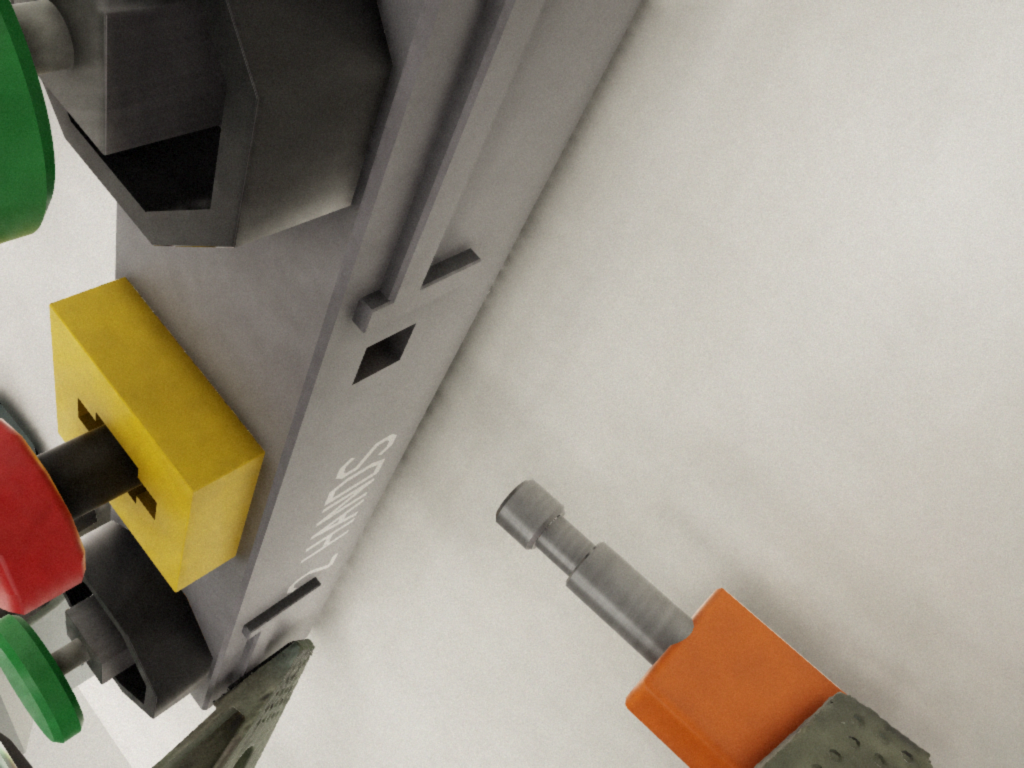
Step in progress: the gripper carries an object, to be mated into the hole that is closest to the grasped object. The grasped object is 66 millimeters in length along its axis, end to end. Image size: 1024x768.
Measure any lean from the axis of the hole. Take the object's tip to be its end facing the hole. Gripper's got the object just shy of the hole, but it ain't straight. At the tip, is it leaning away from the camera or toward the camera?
Away
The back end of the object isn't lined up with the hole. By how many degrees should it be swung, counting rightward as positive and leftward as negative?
-6°
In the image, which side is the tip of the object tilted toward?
Left
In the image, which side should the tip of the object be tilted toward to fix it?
Right
